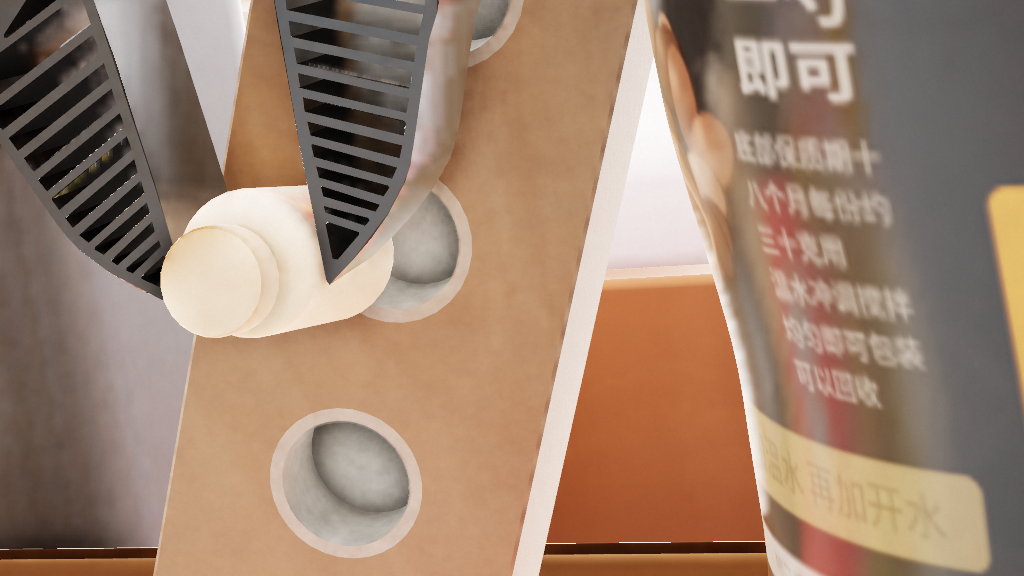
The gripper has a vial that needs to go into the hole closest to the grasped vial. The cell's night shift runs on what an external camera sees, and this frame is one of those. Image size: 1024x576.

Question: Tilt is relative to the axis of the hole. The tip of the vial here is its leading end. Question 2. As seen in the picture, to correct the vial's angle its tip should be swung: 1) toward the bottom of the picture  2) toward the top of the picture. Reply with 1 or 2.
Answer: 2
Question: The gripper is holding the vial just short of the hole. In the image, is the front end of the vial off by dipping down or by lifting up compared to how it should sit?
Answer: down
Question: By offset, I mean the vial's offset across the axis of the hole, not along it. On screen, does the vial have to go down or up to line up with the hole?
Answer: Down
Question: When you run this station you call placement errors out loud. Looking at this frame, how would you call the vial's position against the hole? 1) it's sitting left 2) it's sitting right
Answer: 1
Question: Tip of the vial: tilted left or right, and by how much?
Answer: Right by 2°
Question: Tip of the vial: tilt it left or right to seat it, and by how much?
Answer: Left by 2°
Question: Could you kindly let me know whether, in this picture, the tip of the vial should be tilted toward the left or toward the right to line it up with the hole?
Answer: The tip should be tilted toward the left.
